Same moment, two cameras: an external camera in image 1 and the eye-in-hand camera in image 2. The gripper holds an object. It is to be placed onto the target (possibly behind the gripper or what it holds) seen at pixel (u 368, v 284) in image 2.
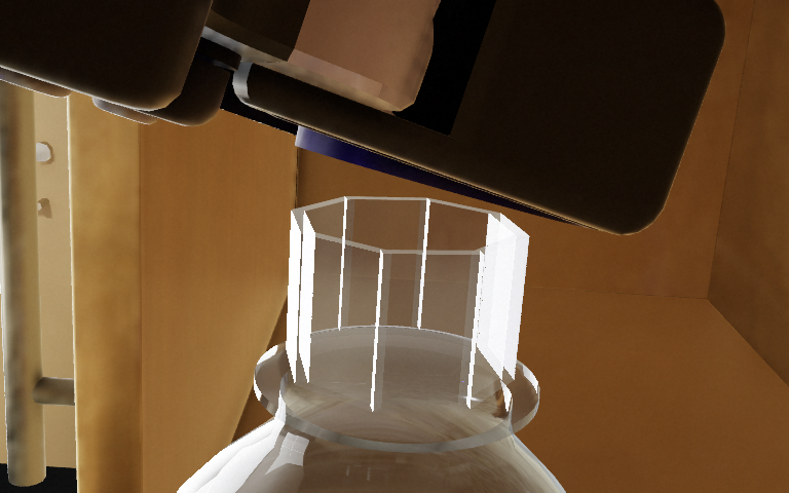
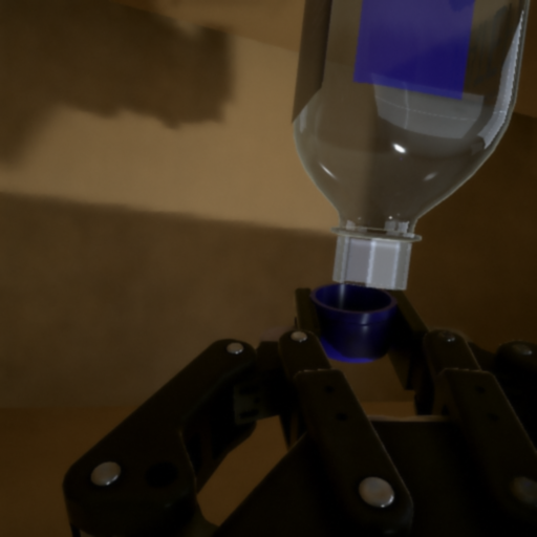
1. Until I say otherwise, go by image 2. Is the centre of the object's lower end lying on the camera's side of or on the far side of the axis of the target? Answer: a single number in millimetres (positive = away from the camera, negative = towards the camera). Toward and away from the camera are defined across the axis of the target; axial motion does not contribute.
0

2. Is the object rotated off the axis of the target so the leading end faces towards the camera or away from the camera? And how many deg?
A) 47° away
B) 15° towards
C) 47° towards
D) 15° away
B
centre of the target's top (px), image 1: [408, 222]
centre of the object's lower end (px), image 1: [441, 185]
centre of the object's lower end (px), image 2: [352, 296]
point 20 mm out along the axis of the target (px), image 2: [361, 339]
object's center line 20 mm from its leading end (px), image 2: [349, 346]
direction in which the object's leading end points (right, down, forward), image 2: [0.01, -0.95, -0.30]
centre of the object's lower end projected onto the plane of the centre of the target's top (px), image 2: [354, 282]
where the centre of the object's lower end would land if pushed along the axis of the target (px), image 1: [437, 233]

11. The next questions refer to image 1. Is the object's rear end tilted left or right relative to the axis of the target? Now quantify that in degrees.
right, 12°

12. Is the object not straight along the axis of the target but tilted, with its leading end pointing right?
no
